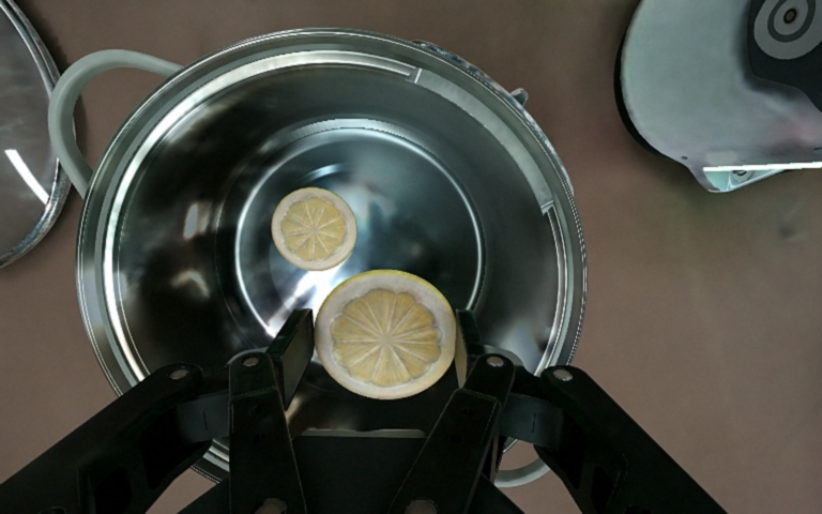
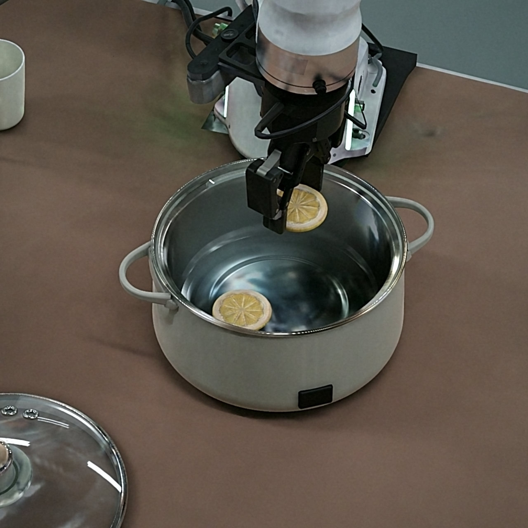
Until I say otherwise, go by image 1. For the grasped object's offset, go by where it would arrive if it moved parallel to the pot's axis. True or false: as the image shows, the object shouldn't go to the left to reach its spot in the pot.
False

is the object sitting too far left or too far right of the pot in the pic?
too far right

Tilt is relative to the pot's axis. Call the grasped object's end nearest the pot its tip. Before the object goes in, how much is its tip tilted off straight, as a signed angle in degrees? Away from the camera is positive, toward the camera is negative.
-5°

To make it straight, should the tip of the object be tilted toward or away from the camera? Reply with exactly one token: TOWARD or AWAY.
AWAY
